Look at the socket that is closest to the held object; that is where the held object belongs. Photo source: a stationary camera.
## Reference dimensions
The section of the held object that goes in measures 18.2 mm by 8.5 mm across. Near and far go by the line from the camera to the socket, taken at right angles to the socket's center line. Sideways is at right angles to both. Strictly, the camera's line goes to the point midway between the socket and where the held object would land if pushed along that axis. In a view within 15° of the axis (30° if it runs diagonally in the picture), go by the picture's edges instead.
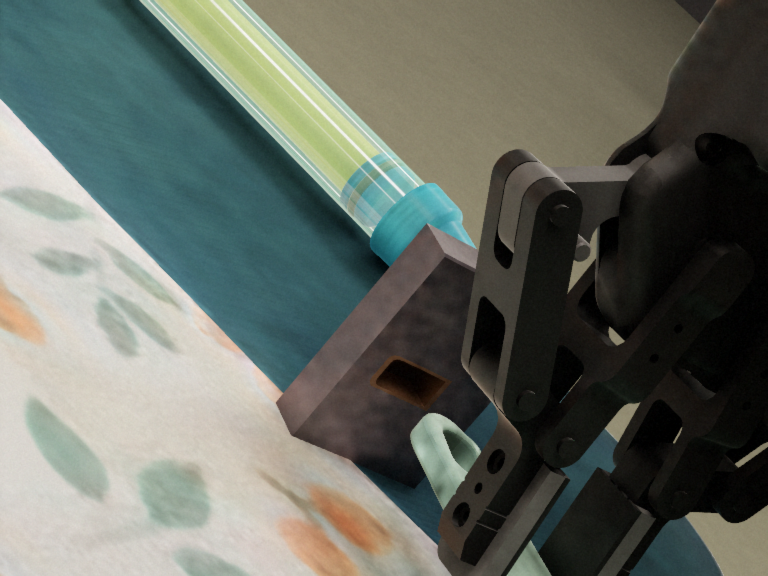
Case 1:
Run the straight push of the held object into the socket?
No. Swing the held object's rear end 3° further from the camera, pivoting on its leading end. Then push it straight in.
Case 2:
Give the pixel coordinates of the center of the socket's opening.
[409, 382]
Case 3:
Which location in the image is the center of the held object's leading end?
[431, 424]
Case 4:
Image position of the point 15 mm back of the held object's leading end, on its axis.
[450, 457]
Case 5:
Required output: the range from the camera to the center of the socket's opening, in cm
67.8 cm
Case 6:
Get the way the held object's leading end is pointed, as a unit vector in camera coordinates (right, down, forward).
[-0.31, -0.55, 0.77]
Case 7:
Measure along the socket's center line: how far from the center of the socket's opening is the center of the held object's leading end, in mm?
18 mm
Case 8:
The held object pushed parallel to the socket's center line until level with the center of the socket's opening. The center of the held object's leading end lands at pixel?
[409, 383]
